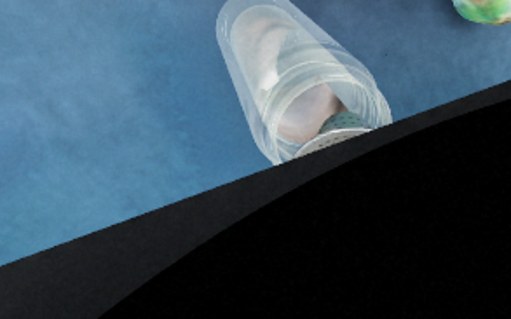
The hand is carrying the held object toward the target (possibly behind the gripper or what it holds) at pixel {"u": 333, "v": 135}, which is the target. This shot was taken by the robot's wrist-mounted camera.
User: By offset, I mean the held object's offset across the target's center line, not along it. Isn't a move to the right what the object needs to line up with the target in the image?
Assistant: No
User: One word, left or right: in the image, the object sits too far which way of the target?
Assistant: right
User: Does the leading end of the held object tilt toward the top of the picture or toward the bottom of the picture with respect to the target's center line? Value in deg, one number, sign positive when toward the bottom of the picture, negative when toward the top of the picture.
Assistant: -14
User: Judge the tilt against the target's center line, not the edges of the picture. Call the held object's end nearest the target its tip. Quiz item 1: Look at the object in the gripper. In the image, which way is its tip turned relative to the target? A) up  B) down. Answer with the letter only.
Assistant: A
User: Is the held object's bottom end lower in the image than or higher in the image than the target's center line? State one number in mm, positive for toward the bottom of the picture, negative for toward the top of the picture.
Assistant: -4.2
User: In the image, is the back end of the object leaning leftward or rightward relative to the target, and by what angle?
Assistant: Leftward, 13°
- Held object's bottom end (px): (344, 130)
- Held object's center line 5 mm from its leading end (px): (345, 138)
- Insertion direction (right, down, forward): [-0.36, -0.34, 0.87]
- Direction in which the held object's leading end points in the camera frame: [-0.12, -0.58, 0.81]
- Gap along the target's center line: 6.1 mm
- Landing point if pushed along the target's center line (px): (340, 125)
